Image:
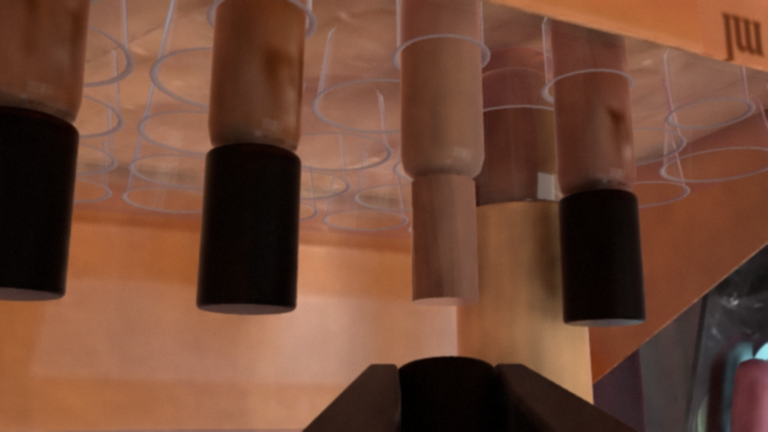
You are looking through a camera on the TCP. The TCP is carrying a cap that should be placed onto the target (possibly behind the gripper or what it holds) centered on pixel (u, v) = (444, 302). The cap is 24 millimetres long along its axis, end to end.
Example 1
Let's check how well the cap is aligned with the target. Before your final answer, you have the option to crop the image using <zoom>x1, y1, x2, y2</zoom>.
<zoom>360, 162, 630, 432</zoom>
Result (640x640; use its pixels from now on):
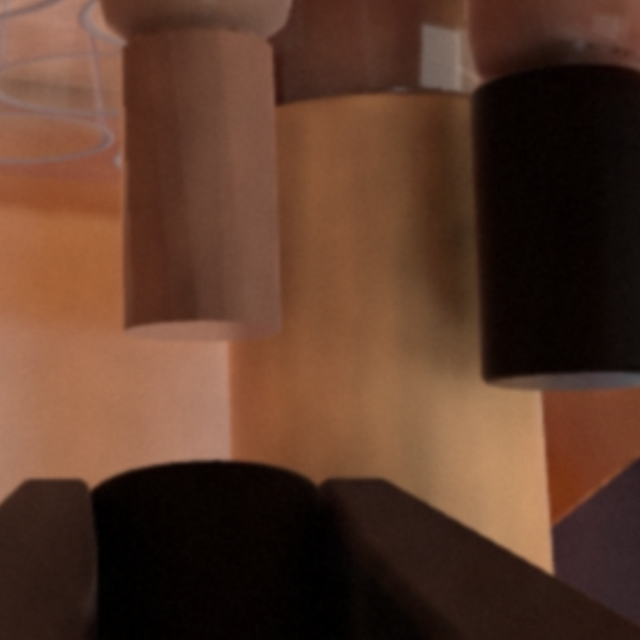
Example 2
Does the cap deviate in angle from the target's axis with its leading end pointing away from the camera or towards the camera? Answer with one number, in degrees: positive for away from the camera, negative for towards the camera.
14
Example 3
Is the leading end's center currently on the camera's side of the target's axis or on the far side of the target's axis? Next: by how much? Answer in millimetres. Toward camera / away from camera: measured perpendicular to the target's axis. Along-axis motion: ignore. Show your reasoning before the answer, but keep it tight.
Leading end at (202, 491), target at (201, 332)
Gap along the axis ≈ 11.3 mm
Pushed straight on, it lands at (199, 312)
Its miss has a component of 19.4 px towards the camera
Scale that way ≈ 2.05 px/mm
Offset = 19.4 / 2.05 = 9.5 mm
=> 9.5 mm to the camera's side
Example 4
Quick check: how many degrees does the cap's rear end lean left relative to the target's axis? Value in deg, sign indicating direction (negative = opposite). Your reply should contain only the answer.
-2
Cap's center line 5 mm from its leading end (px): (206, 572)
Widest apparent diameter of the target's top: 158 px
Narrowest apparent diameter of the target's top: 21 px
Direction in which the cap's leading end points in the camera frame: [-0.01, -0.88, 0.47]
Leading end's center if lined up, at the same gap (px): (204, 497)
